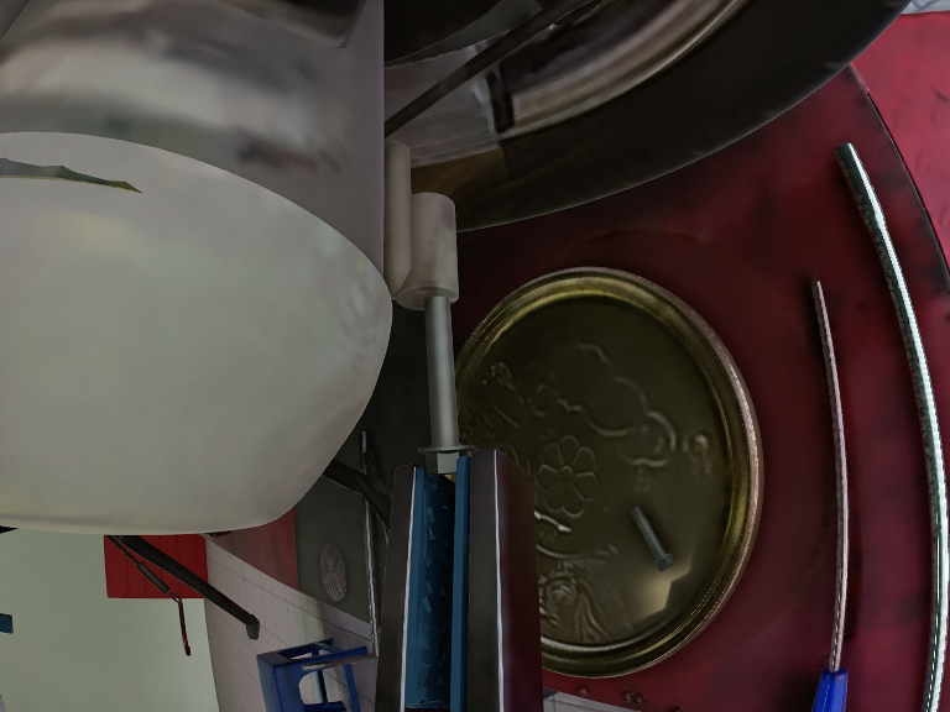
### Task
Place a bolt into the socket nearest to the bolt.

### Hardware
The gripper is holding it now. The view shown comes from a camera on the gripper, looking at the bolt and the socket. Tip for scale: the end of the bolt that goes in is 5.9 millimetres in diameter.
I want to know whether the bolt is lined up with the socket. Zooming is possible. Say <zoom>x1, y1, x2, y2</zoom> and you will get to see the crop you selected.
<zoom>330, 240, 520, 430</zoom>
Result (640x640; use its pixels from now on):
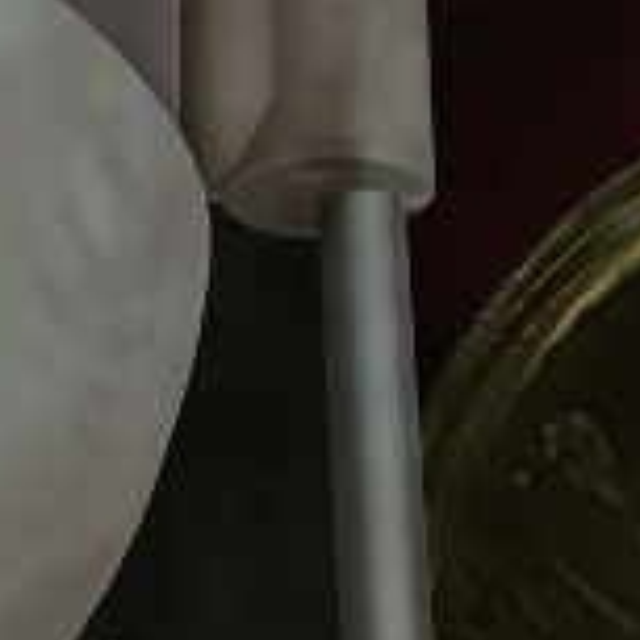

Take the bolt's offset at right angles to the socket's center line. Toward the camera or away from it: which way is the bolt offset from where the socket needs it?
Toward

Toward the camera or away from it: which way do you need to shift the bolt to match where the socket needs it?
Away

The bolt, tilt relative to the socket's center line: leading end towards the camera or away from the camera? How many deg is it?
4° towards
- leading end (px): x=360, y=196
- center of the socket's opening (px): x=327, y=201
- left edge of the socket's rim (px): x=281, y=203
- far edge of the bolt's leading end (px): x=360, y=210
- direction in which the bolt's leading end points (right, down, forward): [-0.07, -0.98, 0.21]
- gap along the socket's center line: 0.9 mm
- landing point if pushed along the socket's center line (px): x=360, y=184
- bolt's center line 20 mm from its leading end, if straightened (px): x=373, y=480
